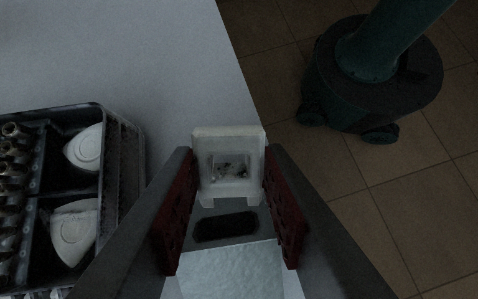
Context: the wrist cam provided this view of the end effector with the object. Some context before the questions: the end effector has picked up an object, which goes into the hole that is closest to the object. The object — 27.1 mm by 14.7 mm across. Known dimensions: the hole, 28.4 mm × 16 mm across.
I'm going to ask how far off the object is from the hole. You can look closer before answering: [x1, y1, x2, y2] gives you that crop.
[160, 90, 350, 280]
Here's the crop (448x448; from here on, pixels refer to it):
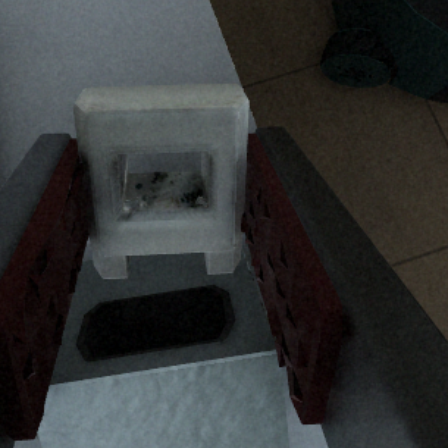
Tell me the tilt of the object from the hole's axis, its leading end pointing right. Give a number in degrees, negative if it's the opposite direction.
-6
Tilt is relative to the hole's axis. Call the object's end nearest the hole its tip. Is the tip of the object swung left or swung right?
It's swung left.
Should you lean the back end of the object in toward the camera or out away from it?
away
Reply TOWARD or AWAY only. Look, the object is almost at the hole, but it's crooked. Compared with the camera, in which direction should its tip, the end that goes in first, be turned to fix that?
TOWARD
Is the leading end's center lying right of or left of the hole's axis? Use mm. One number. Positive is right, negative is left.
4.2
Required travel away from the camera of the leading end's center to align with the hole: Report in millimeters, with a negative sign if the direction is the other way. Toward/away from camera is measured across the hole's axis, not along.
2.1
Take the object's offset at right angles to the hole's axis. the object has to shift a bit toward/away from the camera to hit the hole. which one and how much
away, 2.1 mm
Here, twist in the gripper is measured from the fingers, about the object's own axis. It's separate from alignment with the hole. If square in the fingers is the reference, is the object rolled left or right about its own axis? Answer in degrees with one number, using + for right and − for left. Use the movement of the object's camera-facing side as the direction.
0
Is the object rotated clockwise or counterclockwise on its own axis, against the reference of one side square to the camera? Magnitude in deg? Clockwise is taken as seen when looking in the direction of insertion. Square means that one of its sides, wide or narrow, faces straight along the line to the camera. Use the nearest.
clockwise, 1°
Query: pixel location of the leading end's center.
[168, 262]
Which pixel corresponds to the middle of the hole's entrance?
[156, 319]
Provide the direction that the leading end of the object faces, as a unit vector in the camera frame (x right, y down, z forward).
[0.02, 0.92, 0.39]
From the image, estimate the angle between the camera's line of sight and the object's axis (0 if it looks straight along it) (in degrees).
51°
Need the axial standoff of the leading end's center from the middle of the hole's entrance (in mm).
13.4 mm
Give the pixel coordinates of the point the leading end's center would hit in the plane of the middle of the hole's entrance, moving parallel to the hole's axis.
[178, 321]
